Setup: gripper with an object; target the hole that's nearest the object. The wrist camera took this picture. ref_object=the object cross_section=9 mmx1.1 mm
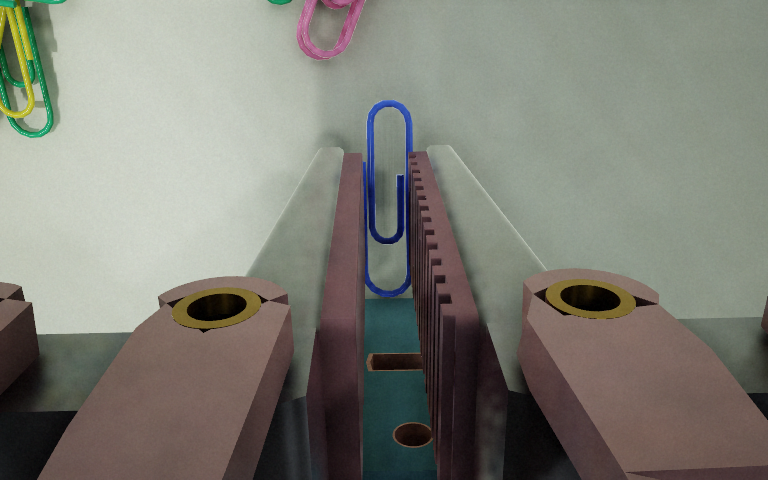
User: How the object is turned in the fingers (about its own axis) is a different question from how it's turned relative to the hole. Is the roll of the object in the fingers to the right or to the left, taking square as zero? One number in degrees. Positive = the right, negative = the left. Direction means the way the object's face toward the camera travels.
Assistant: -11

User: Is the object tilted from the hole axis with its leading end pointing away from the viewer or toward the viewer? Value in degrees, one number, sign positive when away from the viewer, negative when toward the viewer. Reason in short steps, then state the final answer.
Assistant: Leading end at [387, 297]
30 mm back along its center line: [384, 122]
If it were straight, that would be at [384, 124]
The difference has a component of 2.0 px away from the viewer
At about 1.1 px/mm, that's 2.0 / 1.1 = 1.8 mm
Its rear end leans asin(1.8 / 30) = 3° that way, so its leading end points toward the viewer
Answer: -3

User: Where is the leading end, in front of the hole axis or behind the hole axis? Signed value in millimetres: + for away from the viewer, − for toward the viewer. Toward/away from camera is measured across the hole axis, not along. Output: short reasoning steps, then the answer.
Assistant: Leading end at [387, 297], hole at [408, 361]
Gap along the axis ≈ 11.3 mm
Pushed straight in, it lands at [388, 354]
Its miss has a component of 7.3 px away from the viewer
Scale that way ≈ 2.86 px/mm
Offset = 7.3 / 2.86 = 2.6 mm
Answer: 2.6

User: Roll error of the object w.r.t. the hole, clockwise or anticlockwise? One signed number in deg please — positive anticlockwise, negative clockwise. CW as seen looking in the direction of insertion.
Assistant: -9

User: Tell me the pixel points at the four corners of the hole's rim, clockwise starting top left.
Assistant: [370, 354], [445, 353], [447, 368], [369, 370]

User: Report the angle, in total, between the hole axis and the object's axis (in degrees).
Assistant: 3
